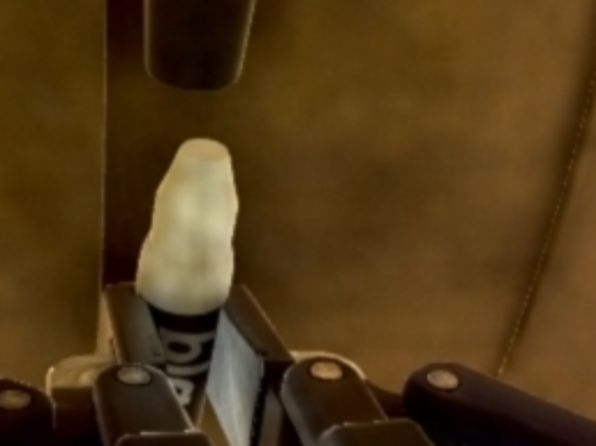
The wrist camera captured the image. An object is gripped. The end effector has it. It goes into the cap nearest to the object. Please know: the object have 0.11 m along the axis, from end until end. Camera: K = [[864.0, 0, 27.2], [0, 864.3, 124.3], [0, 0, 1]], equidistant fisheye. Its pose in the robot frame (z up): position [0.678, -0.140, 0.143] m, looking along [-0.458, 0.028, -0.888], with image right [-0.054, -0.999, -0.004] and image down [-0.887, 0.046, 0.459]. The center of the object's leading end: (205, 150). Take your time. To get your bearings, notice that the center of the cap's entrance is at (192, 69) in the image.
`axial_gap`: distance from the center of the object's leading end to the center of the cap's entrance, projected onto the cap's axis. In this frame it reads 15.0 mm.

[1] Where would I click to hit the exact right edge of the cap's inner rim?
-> (238, 74)
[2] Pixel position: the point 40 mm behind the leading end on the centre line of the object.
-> (174, 332)
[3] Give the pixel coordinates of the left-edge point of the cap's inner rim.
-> (146, 64)
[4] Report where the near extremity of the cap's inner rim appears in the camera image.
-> (189, 88)
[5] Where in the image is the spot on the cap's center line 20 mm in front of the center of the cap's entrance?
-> (179, 177)
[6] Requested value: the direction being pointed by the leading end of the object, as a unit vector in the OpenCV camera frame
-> [0.04, -0.89, -0.46]
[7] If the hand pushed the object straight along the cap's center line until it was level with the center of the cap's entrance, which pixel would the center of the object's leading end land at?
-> (215, 68)
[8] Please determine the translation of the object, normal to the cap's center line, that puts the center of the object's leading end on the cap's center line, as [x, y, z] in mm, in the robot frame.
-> [0.3, 3.9, 0.7]
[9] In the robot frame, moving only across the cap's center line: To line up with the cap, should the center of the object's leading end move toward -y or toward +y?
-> +y
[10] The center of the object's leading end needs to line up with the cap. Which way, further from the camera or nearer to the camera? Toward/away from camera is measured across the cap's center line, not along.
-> nearer
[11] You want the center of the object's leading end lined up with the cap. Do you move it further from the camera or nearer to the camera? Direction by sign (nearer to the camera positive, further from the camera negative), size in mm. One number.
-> 2
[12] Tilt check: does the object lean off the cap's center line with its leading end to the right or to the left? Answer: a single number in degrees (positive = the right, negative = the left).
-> 1.1
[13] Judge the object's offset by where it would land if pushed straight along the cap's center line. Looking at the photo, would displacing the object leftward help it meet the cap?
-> Yes
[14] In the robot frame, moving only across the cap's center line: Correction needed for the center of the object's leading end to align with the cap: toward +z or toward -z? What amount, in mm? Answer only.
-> +z, 1 mm
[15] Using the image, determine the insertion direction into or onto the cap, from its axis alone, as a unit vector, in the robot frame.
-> [1.00, -0.07, 0.00]
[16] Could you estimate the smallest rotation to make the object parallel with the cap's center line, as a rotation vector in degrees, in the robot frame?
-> [0, 0, 1]
